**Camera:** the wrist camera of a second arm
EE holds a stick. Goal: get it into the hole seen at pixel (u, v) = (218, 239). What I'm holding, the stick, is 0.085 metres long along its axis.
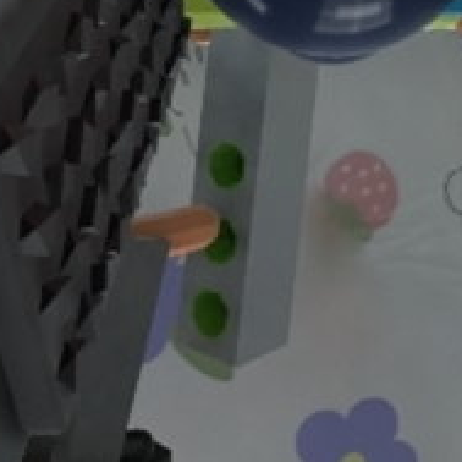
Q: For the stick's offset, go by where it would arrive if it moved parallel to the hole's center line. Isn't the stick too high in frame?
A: Yes
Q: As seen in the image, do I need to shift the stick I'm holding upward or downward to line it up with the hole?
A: downward
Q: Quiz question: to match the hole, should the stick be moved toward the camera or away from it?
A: Away from it
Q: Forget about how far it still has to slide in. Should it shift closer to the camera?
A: No
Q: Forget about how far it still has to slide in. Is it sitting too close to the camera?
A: Yes
